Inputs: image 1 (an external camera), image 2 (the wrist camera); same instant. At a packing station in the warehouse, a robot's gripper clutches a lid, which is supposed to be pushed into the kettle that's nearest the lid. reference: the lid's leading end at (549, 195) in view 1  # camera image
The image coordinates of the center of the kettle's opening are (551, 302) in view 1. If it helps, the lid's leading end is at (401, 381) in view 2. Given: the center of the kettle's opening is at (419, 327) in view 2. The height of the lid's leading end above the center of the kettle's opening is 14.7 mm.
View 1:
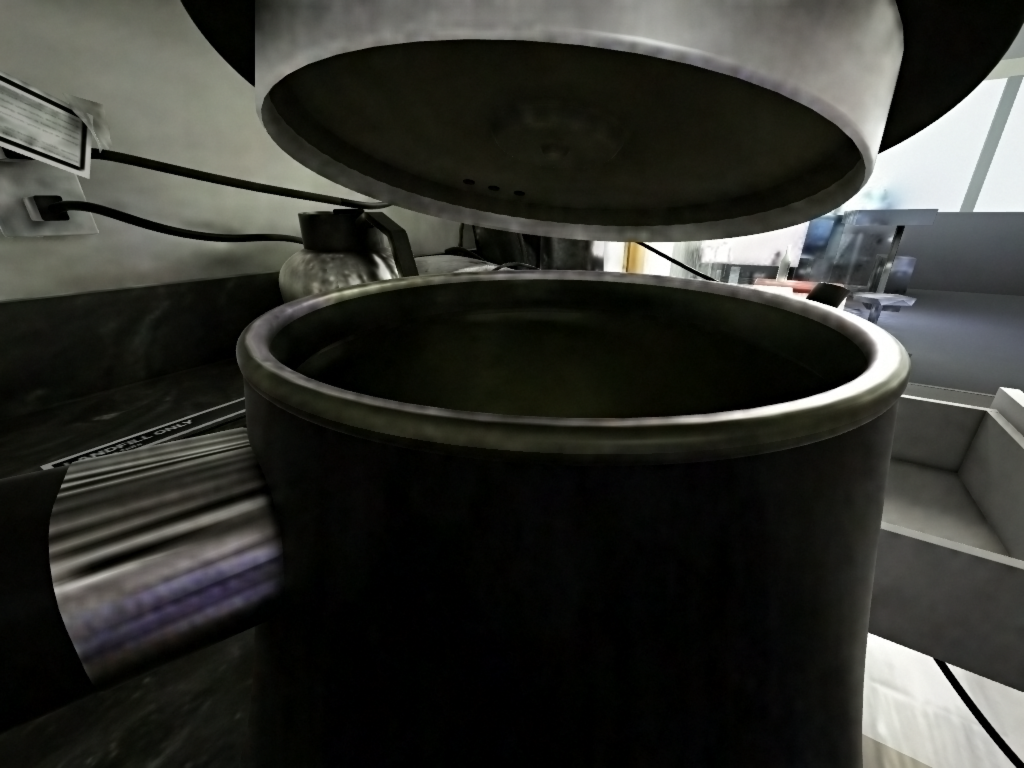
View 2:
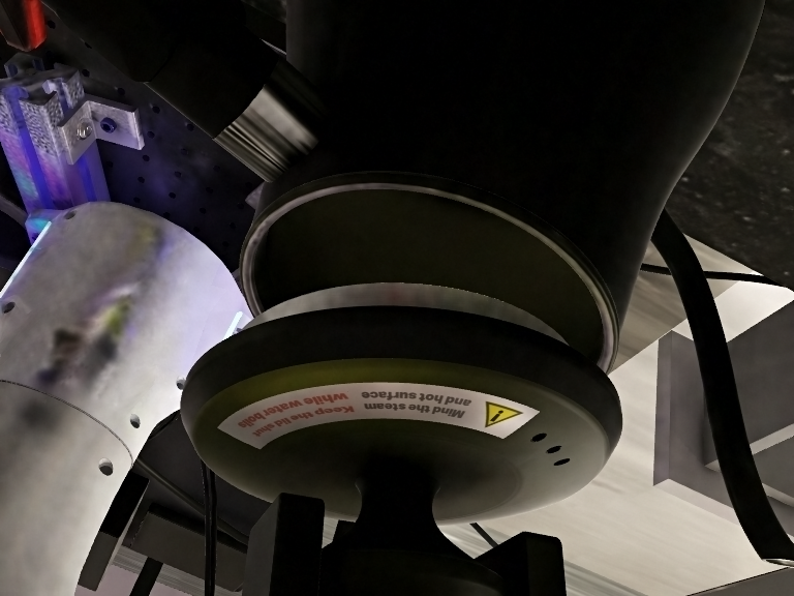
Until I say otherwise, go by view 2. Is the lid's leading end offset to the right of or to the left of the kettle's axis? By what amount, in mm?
0.2 mm left
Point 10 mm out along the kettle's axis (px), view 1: (554, 232)
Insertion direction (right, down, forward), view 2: [0.25, -0.75, 0.61]
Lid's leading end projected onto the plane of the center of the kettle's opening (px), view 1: (546, 302)
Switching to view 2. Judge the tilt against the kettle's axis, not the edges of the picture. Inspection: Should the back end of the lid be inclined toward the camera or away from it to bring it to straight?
The back end should be inclined 3° toward the camera.
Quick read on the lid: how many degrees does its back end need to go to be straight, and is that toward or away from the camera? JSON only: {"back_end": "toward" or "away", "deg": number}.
{"back_end": "toward", "deg": 3}
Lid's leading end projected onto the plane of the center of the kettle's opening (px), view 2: (418, 325)
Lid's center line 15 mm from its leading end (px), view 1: (564, 74)
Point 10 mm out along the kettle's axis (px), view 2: (408, 365)
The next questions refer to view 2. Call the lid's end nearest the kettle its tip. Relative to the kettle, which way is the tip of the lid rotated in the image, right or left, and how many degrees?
Left, 13 degrees
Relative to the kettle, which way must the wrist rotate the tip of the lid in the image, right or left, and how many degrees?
Right, 13 degrees
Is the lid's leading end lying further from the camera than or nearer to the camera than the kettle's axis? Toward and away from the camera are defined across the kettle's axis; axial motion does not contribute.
Nearer
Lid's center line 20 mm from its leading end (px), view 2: (398, 478)
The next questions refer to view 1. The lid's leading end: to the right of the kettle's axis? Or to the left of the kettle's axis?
Left
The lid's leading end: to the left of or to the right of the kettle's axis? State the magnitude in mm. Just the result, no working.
0.8 mm left
